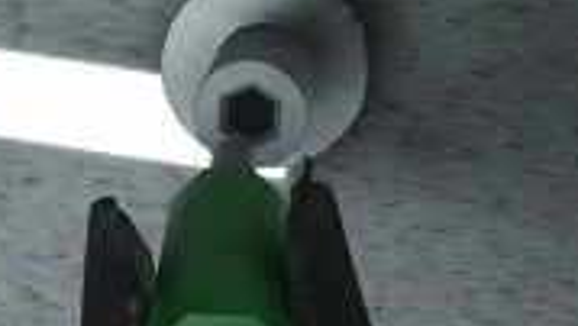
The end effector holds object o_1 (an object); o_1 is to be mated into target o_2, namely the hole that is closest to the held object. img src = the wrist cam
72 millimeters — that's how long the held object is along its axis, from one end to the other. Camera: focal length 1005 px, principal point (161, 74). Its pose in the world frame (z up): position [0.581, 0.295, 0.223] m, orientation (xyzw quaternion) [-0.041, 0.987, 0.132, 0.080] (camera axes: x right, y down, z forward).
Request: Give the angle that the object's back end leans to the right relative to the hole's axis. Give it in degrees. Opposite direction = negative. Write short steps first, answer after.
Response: Leading end at (232, 144)
50 mm back along its center line: (226, 283)
If it were straight, that would be at (191, 277)
The difference has a component of 35.7 px to the right
At about 8.33 px/mm, that's 35.7 / 8.33 = 4.3 mm
Its back end leans asin(4.3 / 50) = 5° that way, so its leading end points to the left
So: 5
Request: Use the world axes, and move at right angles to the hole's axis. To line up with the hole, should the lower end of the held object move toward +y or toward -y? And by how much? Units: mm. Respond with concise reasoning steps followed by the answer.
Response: Move to the right ≈ 1.5 mm, along [-0.98, 0.19, 0.00]
Move further from the camera ≈ 1.5 mm, along [0.19, 0.98, 0.00]
y: 1.5 × 0.19 + 1.5 × 0.98 = 1.8 mm
So: 1.8 mm +y
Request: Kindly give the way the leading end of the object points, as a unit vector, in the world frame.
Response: [0.09, -0.01, -1.00]
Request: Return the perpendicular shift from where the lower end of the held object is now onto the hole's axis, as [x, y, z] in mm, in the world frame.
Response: [-1.2, 1.7, 0.0]
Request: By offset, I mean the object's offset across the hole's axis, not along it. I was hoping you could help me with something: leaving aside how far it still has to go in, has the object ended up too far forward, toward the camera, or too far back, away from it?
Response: forward
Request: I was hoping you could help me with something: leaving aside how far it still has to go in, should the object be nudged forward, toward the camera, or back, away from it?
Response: back
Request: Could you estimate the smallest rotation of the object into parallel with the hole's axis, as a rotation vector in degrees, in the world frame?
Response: [0, 5, 0]
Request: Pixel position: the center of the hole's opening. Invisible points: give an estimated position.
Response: (250, 115)
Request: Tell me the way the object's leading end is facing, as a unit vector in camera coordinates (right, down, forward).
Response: [0.08, -0.27, 0.96]
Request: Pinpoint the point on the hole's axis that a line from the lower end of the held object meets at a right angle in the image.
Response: (238, 155)
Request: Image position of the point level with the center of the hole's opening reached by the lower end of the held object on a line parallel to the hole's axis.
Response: (244, 106)
